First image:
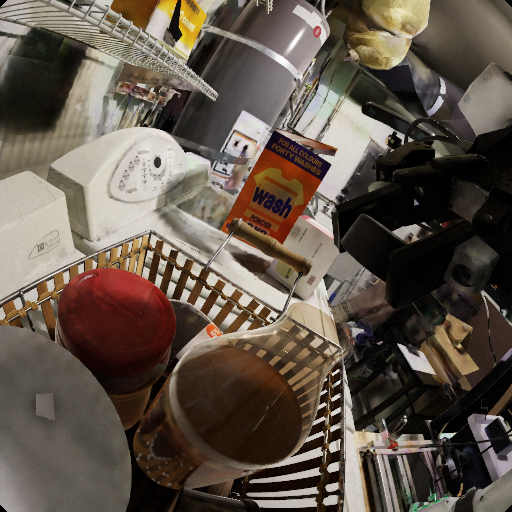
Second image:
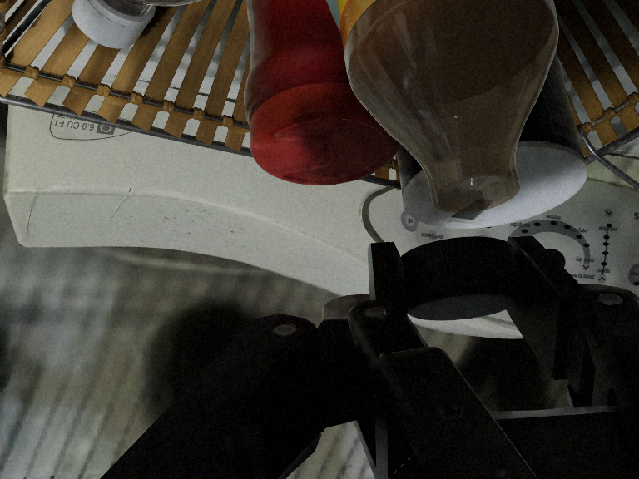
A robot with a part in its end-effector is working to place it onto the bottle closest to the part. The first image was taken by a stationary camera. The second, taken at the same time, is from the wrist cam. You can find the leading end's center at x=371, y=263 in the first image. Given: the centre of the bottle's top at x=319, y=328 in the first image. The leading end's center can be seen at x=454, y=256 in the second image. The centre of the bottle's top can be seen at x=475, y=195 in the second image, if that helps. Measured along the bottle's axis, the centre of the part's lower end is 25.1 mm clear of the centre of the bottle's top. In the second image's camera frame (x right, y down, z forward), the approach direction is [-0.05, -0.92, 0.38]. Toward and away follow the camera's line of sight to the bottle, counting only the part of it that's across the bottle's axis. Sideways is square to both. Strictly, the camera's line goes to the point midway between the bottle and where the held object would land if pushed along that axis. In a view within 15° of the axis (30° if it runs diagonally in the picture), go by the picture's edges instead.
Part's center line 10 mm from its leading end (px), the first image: x=386, y=242
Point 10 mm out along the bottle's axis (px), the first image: x=337, y=308
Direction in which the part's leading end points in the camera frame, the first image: [-0.45, 0.79, 0.40]
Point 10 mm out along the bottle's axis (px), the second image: x=480, y=225
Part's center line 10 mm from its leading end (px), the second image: x=459, y=293
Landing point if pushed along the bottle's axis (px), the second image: x=442, y=172
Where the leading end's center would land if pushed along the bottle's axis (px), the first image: x=334, y=310
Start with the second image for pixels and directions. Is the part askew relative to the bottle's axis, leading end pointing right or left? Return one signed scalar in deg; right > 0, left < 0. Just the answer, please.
0
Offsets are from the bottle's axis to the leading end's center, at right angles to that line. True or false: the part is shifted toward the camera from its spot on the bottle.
True
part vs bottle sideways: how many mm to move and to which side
8.4 mm, right
